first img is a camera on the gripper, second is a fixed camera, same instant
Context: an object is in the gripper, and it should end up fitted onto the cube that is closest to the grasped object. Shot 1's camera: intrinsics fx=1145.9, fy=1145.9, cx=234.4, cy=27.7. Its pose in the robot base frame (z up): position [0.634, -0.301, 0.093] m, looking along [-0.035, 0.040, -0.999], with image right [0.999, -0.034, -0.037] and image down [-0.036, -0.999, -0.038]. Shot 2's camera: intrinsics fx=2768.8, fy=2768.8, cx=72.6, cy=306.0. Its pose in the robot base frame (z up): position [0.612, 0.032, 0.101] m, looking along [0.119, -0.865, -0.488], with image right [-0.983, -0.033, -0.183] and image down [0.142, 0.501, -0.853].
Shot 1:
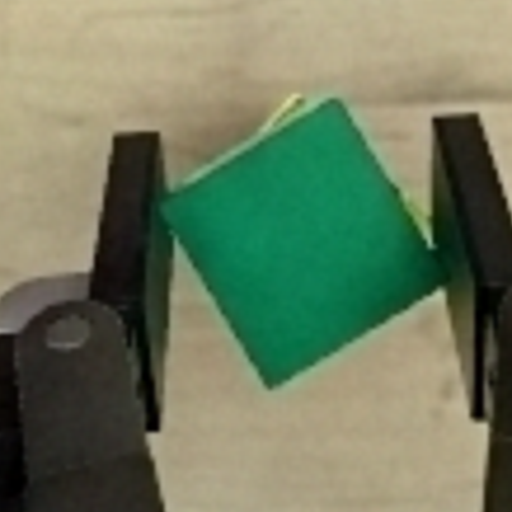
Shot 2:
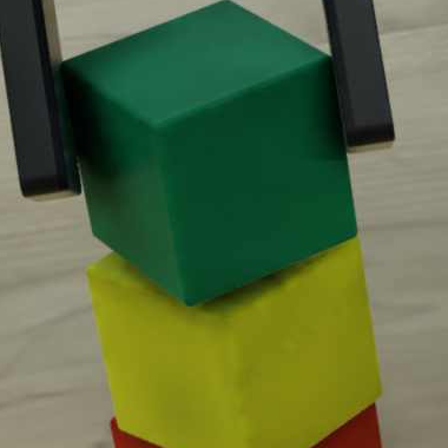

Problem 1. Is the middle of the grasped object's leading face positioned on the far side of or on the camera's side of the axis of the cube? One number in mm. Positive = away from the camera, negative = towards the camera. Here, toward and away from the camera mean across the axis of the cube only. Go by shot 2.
-1.6
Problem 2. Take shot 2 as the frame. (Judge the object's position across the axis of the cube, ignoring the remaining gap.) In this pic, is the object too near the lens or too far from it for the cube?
Too near
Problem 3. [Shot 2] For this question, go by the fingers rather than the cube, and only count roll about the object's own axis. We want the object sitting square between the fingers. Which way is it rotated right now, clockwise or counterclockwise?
Right now it's rotated counterclockwise, by 28.1°.
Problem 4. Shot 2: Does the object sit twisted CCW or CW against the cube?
It sits twisted 15.8° CW.
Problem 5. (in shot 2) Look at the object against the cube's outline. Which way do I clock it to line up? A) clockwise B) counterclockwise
B
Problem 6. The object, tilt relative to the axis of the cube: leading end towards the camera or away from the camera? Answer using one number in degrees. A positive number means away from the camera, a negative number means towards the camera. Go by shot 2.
-0.1
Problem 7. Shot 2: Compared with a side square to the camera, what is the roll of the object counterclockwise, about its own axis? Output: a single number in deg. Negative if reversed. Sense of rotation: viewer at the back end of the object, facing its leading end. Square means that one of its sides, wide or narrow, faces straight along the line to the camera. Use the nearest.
25.6
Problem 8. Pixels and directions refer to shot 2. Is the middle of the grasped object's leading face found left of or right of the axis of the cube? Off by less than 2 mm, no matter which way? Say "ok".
ok
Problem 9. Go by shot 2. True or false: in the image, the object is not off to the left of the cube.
True
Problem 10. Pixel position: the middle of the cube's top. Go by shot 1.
(305, 223)
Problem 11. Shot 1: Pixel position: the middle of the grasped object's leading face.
(300, 216)
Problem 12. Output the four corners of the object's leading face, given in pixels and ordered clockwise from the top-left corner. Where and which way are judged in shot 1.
(175, 183), (329, 90), (426, 248), (271, 342)
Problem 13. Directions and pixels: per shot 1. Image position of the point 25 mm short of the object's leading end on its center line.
(302, 239)
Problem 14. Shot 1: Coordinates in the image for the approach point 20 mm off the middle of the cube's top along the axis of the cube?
(309, 241)
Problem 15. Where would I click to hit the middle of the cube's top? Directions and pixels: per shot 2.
(220, 248)
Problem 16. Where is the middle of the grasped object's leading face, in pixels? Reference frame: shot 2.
(223, 237)
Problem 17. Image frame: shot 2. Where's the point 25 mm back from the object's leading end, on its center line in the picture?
(197, 84)
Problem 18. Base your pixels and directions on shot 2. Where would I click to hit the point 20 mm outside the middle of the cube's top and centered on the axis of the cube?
(198, 128)
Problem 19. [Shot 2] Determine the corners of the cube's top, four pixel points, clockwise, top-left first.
(81, 267), (215, 183), (361, 229), (226, 319)
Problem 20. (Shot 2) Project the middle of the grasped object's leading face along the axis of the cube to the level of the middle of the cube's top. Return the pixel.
(226, 252)
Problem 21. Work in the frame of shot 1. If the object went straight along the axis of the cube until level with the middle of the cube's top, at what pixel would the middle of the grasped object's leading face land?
(300, 214)
